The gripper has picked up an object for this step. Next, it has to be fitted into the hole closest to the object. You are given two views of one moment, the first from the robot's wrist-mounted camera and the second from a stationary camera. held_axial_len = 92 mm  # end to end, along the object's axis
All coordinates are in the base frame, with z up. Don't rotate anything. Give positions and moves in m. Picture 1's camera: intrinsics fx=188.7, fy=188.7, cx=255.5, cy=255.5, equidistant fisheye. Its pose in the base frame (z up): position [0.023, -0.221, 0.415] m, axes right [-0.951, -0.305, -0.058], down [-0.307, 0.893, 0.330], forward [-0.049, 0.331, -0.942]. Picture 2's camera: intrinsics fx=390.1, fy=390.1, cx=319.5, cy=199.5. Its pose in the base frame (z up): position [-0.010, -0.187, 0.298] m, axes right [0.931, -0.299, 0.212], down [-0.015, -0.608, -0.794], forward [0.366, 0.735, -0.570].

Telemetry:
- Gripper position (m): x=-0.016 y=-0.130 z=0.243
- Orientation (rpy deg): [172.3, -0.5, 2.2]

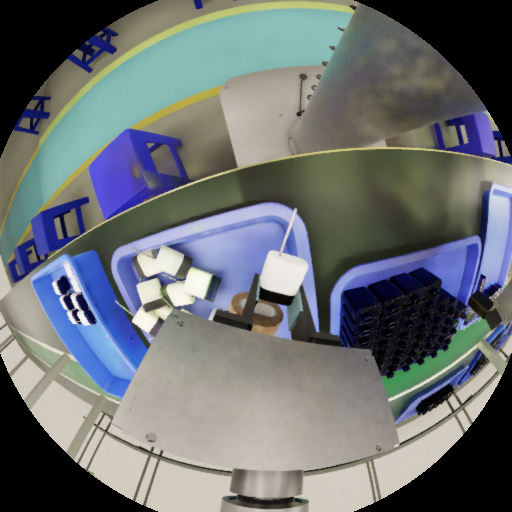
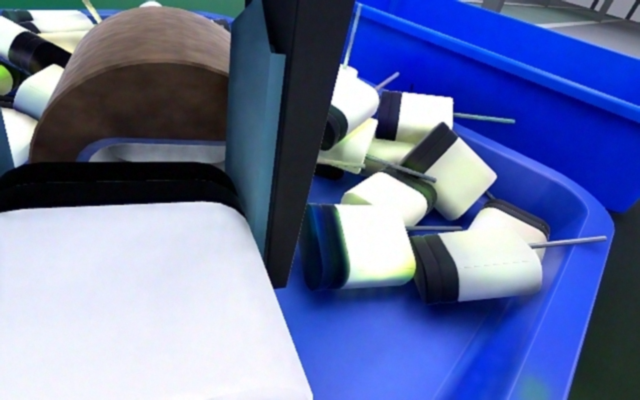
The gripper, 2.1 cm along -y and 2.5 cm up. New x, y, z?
x=-0.016 y=-0.151 z=0.268
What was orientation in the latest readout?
[172.3, -0.5, 2.2]
